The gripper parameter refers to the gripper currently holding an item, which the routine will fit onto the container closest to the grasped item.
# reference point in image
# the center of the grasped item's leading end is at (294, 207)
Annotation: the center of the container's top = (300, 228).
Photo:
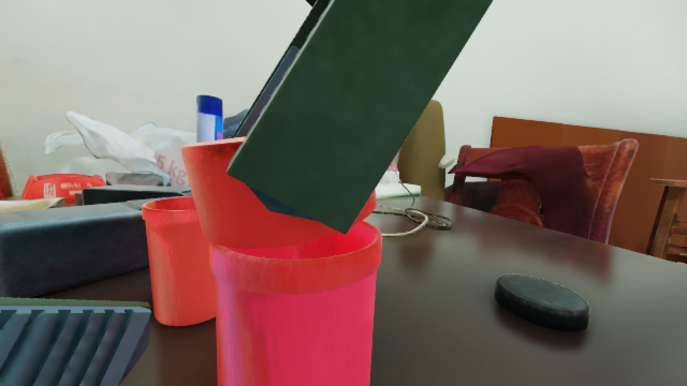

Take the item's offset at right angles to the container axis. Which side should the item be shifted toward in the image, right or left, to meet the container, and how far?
Right, 2.1 mm

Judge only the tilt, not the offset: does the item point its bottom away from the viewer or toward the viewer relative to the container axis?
Away

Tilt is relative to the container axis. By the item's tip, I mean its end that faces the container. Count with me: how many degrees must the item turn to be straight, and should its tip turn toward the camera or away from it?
7 degrees, toward the camera.

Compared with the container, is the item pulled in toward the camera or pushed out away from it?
Pushed out

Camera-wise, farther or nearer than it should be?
Farther

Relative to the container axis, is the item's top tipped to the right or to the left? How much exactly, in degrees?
10° left

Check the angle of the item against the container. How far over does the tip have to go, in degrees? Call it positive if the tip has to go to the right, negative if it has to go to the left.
-10°
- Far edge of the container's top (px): (300, 211)
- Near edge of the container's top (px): (302, 262)
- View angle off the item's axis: 72°
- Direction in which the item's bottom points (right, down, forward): [0.10, 0.95, 0.28]
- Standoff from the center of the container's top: 5.4 mm
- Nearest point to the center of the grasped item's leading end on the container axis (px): (301, 210)
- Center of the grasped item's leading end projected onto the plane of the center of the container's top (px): (294, 223)
